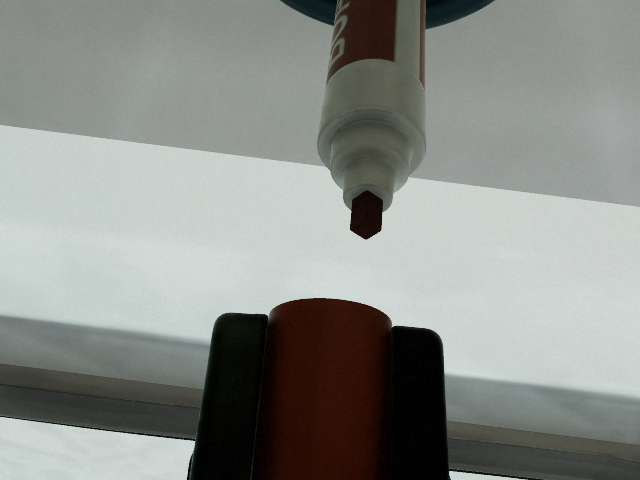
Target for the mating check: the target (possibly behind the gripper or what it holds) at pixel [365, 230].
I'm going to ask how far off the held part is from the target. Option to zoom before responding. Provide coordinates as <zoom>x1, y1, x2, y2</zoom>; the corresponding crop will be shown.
<zoom>160, 90, 550, 480</zoom>
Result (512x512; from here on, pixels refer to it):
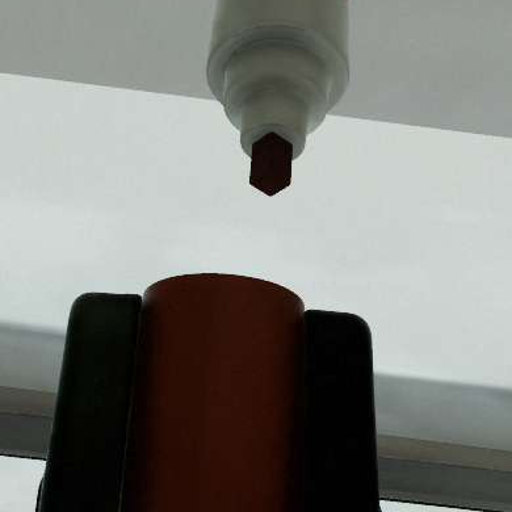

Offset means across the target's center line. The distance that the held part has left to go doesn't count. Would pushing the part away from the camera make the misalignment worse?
Yes

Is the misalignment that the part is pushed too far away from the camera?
Yes

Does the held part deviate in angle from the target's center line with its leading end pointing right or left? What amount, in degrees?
Left, 1 degree

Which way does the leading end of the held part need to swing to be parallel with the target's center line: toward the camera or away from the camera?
Away

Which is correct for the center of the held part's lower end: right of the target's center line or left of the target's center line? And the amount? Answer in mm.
Left, 4.1 mm

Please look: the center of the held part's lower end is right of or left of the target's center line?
Left
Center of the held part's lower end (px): [223, 301]
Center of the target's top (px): [269, 185]
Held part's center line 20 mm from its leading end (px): [210, 485]
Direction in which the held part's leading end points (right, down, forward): [0.07, -0.90, 0.43]
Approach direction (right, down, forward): [0.09, -0.78, 0.62]

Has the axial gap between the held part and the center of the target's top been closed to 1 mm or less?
No
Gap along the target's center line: 11.8 mm
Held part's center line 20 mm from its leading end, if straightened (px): [207, 473]
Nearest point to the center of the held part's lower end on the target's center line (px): [263, 271]
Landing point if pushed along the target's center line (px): [231, 217]
